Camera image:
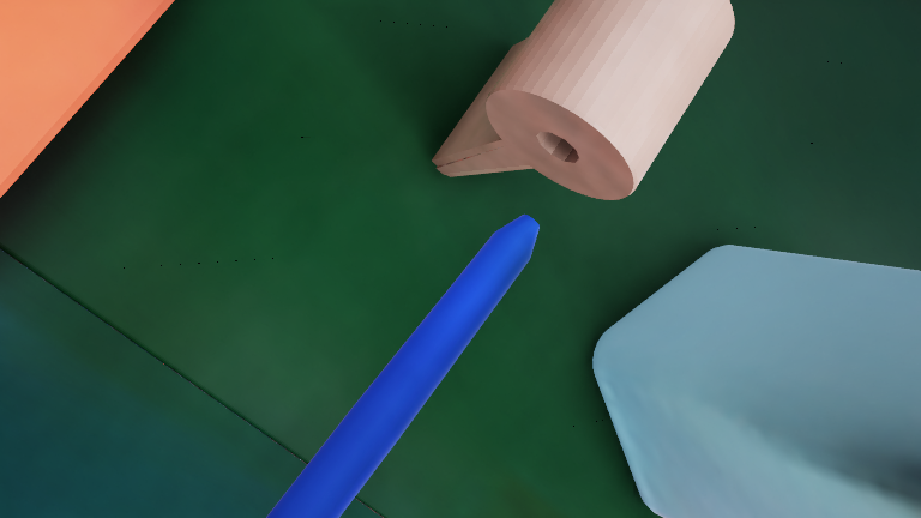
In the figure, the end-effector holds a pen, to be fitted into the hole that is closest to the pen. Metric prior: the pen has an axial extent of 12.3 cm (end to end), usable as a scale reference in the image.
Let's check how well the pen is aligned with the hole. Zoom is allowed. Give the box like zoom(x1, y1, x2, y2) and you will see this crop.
zoom(450, 110, 760, 420)
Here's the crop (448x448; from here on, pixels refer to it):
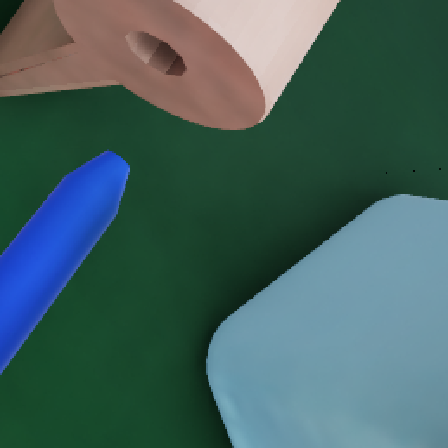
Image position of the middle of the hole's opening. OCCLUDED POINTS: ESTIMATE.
(156, 53)
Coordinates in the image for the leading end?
(117, 160)
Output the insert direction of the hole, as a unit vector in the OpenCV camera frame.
[0.54, -0.80, 0.24]
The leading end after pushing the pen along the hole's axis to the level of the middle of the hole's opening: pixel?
(184, 58)
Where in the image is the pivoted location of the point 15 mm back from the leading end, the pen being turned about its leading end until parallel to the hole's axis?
(37, 281)
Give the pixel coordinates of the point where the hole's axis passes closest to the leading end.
(89, 153)
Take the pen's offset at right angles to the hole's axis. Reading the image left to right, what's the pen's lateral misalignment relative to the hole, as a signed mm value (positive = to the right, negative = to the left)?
+3 mm
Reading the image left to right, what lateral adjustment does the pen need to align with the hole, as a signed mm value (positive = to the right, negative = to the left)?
-3 mm
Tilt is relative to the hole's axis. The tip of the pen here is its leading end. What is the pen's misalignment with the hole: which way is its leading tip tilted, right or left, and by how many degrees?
Right, 4 degrees
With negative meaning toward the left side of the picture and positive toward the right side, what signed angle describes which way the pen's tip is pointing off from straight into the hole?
+4°
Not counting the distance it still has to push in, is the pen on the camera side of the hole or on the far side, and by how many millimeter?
On the camera side, 3 mm.
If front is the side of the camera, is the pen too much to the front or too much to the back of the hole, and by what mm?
Too much to the front, 3 mm.
